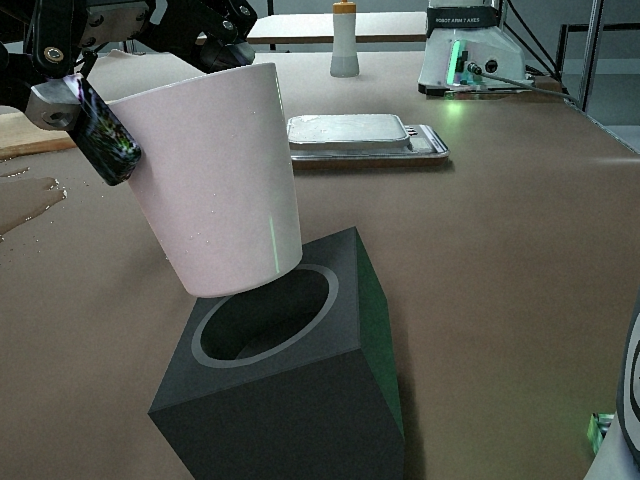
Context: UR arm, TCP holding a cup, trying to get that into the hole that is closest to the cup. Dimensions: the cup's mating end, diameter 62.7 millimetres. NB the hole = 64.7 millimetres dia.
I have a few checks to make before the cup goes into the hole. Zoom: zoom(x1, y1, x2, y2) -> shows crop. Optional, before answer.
zoom(0, 0, 380, 380)
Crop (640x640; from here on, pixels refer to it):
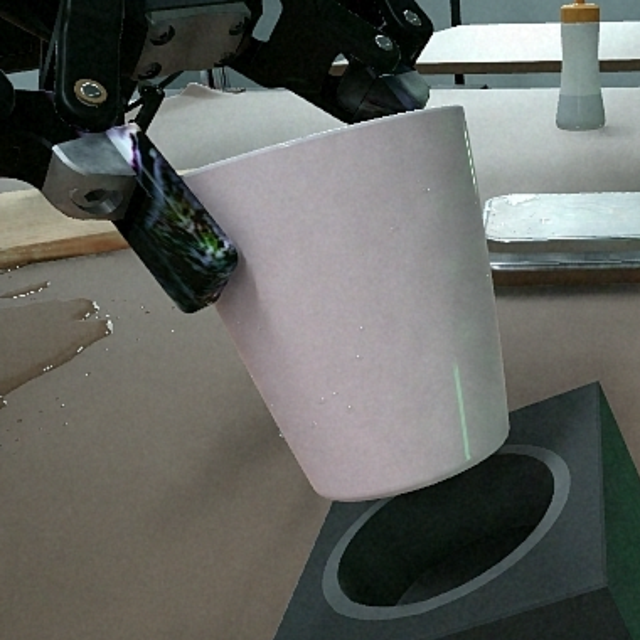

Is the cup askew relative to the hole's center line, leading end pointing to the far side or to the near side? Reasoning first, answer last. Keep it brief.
If it were straight, the cup would be seen about 66° from end-on
It's seen about 74° from end-on
Its tail end leans 74 - 66 = 8° to the far side, so its leading end points to the near side
Final answer: Near side

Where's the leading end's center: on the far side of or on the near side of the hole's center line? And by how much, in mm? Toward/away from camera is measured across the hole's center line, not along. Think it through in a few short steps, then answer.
Leading end at (414, 461), hole at (445, 523)
Gap along the axis ≈ 18.2 mm
Pushed straight in, it lands at (443, 514)
Its miss has a component of 8.9 px to the far side
Scale that way ≈ 1.69 px/mm
Offset = 8.9 / 1.69 = 5.3 mm
Final answer: Far side, 5.3 mm

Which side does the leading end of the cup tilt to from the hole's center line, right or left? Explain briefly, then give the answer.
Leading end at (414, 461)
50 mm back along its center line: (357, 281)
If it were straight, that would be at (325, 298)
The difference has a component of 36.4 px right
At about 4.02 px/mm, that's 36.4 / 4.02 = 9.1 mm
Its tail end leans asin(9.1 / 50) = 10° that way, so its leading end points left
Final answer: Left
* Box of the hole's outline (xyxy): [337, 453, 554, 606]
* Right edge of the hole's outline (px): (548, 466)
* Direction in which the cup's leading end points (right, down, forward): [0.26, 0.93, 0.25]
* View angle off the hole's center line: 62°
